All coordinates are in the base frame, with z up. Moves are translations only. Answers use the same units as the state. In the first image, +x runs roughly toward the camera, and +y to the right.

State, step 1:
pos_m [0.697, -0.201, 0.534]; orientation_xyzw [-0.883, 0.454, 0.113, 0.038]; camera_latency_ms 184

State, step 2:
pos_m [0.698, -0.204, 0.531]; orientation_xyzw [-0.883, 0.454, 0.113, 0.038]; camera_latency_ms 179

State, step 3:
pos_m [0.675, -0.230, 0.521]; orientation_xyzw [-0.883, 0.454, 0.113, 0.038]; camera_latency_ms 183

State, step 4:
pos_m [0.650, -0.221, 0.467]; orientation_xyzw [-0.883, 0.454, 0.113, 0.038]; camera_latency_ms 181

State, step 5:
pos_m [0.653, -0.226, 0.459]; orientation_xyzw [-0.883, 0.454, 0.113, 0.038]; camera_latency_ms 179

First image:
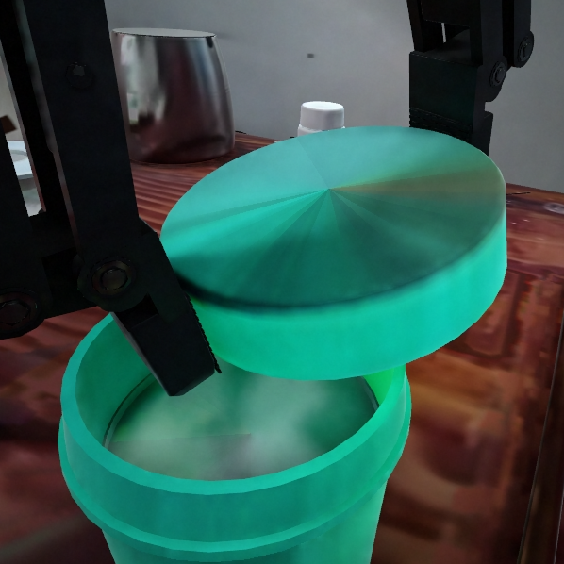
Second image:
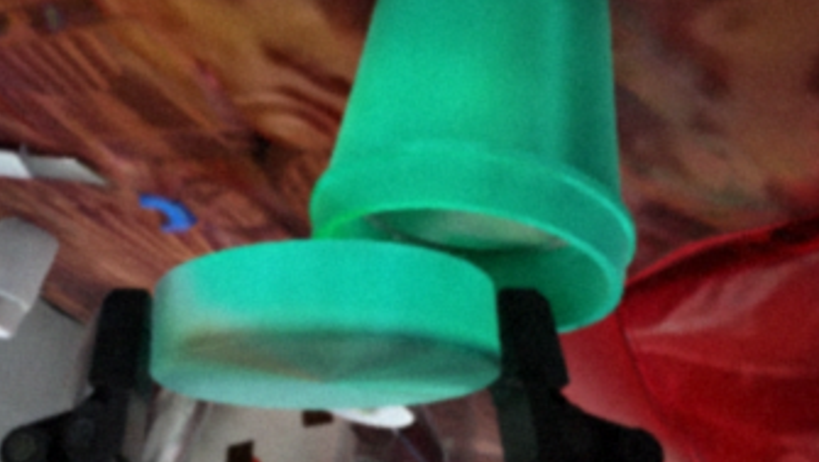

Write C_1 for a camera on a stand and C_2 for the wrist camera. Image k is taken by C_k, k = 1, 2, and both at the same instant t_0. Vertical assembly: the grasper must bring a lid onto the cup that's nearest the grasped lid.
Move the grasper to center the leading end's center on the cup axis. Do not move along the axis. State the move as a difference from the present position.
[0.016, -0.019, 0.000]
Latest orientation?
[-0.883, 0.454, 0.113, 0.038]
